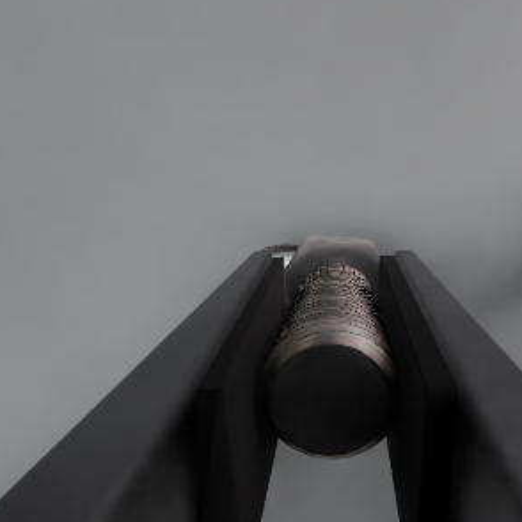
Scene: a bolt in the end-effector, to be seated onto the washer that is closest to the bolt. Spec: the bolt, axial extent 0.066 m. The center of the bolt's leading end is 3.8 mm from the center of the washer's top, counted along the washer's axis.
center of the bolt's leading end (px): (335, 290)
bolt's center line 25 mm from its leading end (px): (334, 315)
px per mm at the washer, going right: 3.5
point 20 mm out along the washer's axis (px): (269, 313)
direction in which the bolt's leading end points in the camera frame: [-0.02, -0.24, 0.97]
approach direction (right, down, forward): [0.05, -0.06, 1.00]
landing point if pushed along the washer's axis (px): (337, 290)
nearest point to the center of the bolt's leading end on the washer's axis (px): (283, 308)
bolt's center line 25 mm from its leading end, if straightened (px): (326, 294)
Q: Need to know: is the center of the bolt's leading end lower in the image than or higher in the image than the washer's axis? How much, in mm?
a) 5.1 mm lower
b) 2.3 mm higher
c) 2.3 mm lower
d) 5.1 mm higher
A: d
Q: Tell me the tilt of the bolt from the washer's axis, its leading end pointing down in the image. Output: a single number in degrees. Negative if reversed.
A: -10
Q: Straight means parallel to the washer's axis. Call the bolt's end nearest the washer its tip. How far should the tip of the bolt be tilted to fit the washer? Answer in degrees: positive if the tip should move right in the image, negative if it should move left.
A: +4°
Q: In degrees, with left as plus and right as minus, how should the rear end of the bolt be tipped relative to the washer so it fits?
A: +4°
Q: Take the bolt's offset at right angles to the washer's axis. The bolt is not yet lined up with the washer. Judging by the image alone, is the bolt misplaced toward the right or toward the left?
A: Toward the right
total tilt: 11°
